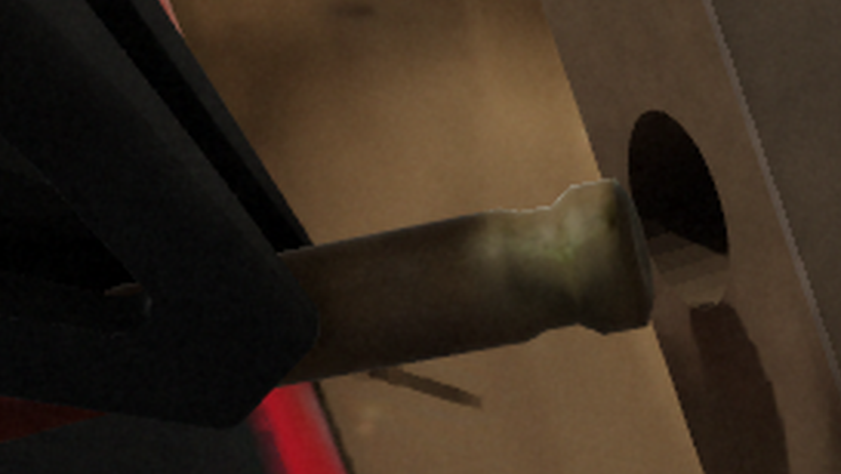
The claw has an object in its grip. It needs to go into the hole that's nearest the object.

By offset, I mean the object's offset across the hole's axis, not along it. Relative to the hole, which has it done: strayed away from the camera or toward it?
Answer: toward
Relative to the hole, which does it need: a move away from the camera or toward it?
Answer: away
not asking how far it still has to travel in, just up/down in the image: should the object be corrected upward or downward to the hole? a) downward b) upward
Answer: b
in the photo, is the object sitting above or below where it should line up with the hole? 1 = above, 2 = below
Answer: 2
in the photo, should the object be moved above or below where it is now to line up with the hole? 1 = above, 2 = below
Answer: 1
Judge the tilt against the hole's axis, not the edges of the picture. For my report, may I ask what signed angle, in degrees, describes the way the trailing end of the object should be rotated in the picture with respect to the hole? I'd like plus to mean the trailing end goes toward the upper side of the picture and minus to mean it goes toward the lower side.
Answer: -4°
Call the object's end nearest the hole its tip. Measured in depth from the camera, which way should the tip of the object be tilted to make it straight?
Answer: Away from the camera
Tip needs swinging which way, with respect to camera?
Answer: Away from the camera.
